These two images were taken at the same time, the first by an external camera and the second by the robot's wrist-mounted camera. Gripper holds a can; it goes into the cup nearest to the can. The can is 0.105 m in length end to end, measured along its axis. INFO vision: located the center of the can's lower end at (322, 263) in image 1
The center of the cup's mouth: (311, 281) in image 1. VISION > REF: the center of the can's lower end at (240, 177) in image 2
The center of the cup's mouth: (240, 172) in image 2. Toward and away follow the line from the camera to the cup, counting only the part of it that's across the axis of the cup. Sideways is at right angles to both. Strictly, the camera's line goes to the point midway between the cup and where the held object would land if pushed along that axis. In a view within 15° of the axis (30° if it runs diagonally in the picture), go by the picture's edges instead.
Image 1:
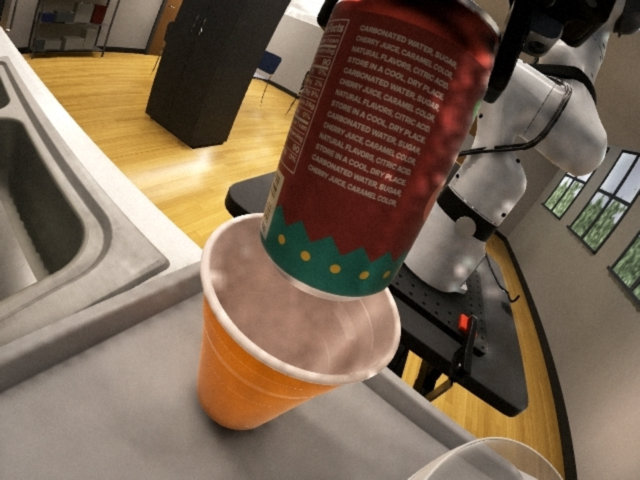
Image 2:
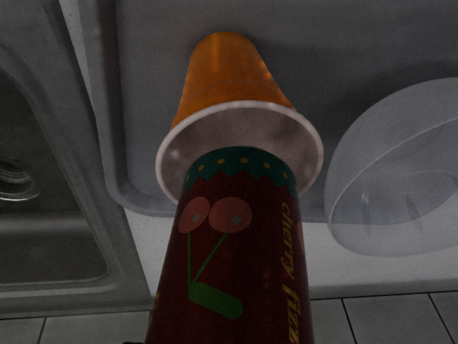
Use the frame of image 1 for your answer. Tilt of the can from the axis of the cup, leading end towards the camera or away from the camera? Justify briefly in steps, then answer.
If it were straight, the can would be seen about 56° from end-on
It's seen about 59° from end-on
Its tail end leans 59 - 56 = 3° away from the camera, so its leading end points towards the camera
Answer: Towards
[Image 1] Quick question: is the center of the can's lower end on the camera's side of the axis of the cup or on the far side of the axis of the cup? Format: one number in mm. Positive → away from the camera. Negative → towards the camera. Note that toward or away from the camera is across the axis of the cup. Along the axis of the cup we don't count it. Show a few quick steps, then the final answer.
Image 1: leading end at (322, 263), cup at (311, 281)
Image 2: leading end at (240, 177), cup at (240, 172)
Let g be the gap along the axis, d the offset away from image 1's camera, and s the offset to the right in image 1
s ≈ -0.5 mm
In image 1 it looks 8.6 mm out along the axis: 0.79 g + 0.61 d = 8.6
In image 2 it looks 2.4 mm out along the axis: 0.74 g - 0.67 d + 0.05 s = 2.4
Solving: g = 7.4 mm, d = 4.5 mm
Answer: 4.5
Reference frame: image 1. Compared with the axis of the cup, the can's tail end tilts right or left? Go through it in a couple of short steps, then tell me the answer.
Leading end at (322, 263)
50 mm back along its center line: (369, 149)
If it were straight, that would be at (388, 160)
The difference has a component of 22.5 px left
At about 2.88 px/mm, that's 22.5 / 2.88 = 7.8 mm
Its tail end leans asin(7.8 / 50) = 9° that way, so its leading end points right
Answer: Left
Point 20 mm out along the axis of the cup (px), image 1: (334, 246)
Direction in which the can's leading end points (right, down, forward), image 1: [-0.33, 0.83, 0.46]
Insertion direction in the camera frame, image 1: [-0.45, 0.74, 0.50]
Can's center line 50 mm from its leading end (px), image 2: (235, 265)
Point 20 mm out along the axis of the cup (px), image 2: (244, 201)
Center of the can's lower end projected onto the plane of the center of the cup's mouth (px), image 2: (239, 167)
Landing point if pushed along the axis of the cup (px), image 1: (314, 275)
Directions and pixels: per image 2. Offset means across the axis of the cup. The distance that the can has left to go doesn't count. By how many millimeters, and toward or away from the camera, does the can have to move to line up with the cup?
4.5 mm away from the camera.
